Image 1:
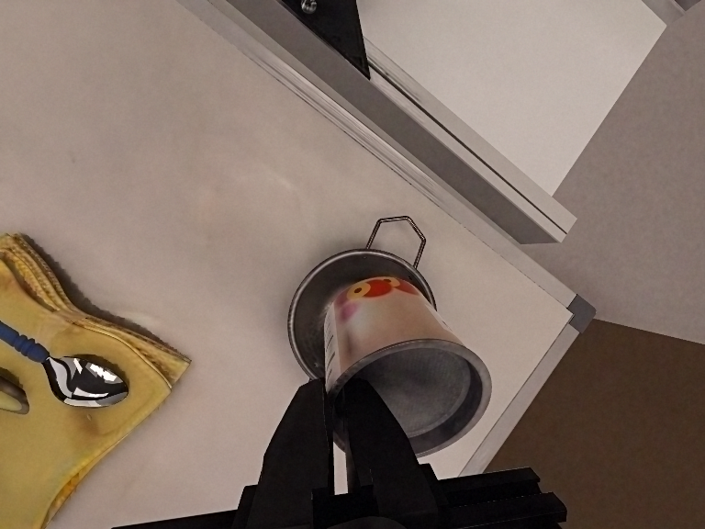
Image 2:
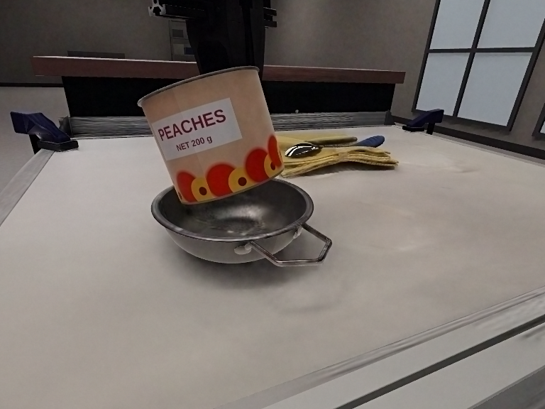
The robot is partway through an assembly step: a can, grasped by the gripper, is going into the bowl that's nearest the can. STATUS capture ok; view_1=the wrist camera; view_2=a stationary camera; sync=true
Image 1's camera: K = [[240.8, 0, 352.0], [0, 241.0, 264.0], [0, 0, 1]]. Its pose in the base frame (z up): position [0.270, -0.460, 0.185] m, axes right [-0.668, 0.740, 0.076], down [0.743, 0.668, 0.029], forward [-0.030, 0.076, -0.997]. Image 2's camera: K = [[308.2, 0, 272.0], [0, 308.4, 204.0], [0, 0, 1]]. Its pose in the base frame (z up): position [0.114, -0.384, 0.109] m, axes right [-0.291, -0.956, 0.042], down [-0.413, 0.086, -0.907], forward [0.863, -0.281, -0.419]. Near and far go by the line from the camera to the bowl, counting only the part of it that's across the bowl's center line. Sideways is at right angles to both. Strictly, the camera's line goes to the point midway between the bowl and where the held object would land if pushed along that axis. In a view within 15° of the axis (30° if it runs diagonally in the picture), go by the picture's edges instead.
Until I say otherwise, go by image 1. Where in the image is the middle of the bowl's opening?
[364, 324]
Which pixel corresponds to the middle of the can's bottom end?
[377, 324]
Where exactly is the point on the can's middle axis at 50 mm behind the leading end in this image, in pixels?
[405, 397]
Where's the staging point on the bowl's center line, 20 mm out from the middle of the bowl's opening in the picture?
[369, 334]
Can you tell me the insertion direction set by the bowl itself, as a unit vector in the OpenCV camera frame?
[-0.08, -0.03, 1.00]
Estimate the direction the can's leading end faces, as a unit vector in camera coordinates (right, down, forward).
[-0.13, -0.37, 0.92]
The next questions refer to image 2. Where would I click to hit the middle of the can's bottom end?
[233, 183]
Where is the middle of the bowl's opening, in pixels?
[234, 198]
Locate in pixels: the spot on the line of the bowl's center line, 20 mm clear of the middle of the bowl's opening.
[234, 168]
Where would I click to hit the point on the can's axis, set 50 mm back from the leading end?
[203, 96]
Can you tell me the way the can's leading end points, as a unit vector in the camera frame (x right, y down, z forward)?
[0.29, 0.92, 0.28]
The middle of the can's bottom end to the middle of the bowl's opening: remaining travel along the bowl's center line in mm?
13 mm
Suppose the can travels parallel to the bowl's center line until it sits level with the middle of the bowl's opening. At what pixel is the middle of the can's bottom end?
[233, 203]
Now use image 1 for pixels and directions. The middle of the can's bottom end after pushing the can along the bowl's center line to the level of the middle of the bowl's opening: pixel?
[373, 318]
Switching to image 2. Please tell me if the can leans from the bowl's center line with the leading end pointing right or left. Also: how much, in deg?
right, 18 degrees
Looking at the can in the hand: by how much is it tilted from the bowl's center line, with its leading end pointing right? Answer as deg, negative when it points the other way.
18
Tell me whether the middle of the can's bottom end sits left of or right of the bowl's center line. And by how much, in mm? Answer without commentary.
left, 1 mm
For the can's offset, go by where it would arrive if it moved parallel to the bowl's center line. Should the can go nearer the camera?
No
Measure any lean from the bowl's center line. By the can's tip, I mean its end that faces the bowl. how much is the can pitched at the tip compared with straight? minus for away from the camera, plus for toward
+10°
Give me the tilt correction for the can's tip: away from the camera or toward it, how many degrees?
Away from the camera, 10°
